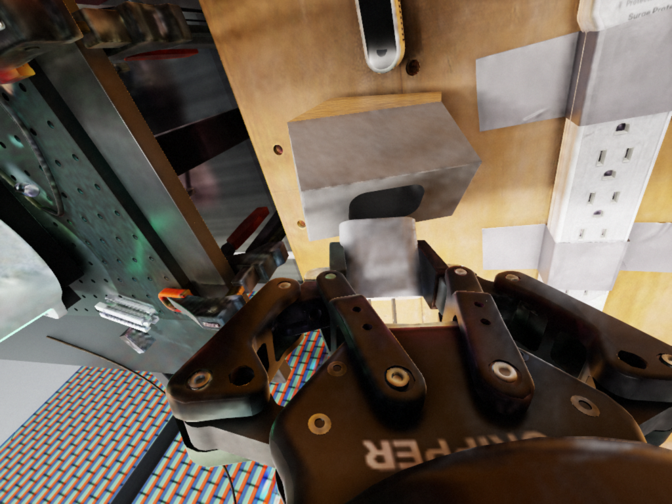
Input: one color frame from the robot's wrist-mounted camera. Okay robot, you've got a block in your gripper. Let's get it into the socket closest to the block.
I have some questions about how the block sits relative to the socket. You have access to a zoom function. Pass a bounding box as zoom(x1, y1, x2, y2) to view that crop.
zoom(270, 140, 500, 370)
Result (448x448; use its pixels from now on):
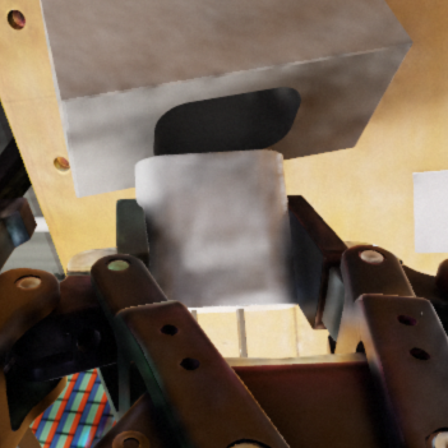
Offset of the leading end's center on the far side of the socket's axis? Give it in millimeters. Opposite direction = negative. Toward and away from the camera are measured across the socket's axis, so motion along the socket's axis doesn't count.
+4.2
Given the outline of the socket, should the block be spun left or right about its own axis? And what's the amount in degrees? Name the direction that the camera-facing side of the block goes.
6° right
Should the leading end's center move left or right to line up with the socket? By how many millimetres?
9.0 mm right
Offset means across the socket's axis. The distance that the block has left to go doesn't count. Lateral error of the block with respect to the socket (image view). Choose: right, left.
Left
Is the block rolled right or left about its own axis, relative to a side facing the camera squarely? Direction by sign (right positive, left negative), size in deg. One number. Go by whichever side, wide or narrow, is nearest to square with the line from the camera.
+4
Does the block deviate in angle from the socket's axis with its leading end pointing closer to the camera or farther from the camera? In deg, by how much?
14° closer
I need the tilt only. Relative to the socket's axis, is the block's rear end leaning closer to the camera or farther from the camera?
Farther
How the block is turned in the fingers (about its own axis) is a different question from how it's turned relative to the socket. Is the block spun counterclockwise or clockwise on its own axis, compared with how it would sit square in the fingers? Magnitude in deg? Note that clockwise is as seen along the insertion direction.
6° counterclockwise
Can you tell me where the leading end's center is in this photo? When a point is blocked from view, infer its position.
(207, 167)
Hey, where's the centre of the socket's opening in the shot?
(225, 128)
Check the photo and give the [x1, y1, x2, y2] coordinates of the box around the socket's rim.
[153, 87, 301, 164]
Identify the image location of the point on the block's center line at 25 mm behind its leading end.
(212, 251)
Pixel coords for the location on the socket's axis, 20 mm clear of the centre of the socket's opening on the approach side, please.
(247, 183)
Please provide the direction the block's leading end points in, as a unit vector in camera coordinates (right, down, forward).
[-0.03, -0.97, 0.22]
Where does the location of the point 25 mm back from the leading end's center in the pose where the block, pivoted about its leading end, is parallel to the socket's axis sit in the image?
(232, 240)
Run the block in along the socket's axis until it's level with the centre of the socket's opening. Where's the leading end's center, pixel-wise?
(199, 147)
